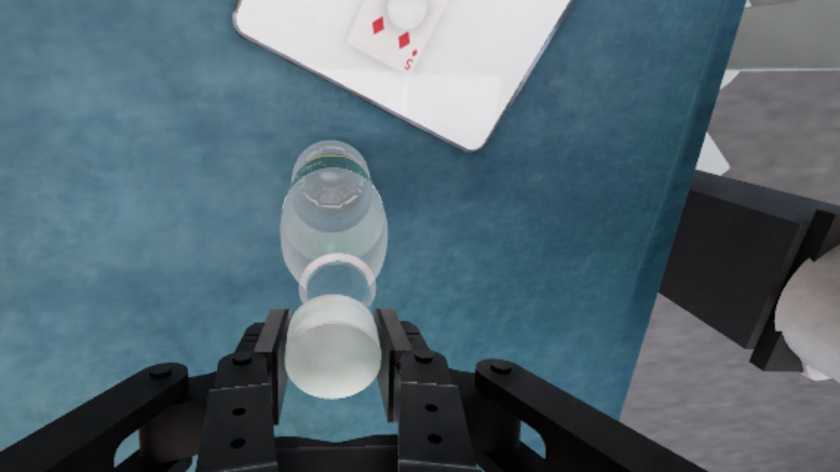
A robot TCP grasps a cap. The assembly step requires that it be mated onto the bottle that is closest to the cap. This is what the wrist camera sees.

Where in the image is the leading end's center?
x=332, y=330

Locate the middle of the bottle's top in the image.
x=338, y=311

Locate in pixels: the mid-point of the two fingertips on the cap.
x=332, y=341

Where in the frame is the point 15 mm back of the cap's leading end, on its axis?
x=333, y=359

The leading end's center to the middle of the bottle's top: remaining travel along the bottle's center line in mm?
6.8 mm

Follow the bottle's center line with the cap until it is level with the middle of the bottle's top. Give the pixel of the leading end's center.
x=332, y=320

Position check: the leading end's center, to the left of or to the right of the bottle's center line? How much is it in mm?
Left, 2.6 mm

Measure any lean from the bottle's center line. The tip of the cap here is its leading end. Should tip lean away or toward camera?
away

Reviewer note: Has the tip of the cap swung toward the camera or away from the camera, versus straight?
The tip has swung 4.2° toward the camera.

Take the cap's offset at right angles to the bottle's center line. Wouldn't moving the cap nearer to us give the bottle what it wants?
Yes

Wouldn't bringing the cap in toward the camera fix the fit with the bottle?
Yes

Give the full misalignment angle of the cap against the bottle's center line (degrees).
4.2°
